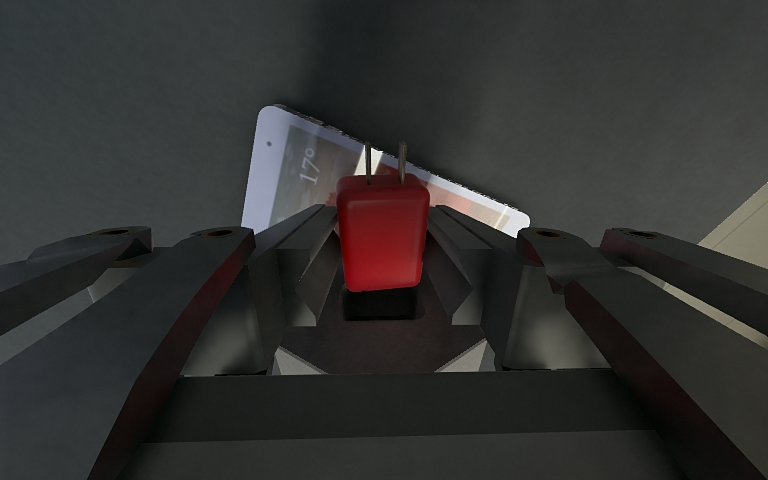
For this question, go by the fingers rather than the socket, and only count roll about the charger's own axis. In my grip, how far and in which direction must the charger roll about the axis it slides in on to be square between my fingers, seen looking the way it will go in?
6.2° clockwise

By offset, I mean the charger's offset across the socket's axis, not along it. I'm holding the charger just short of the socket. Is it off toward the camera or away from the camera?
It's off away from the camera.

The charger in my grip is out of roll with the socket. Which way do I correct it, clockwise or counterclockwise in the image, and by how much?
Clockwise, by 5.9°.

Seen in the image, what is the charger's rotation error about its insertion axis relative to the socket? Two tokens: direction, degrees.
anticlockwise 5.9

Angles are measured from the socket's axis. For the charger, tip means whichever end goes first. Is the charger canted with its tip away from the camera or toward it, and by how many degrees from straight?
Tip away from the camera, 6.6°
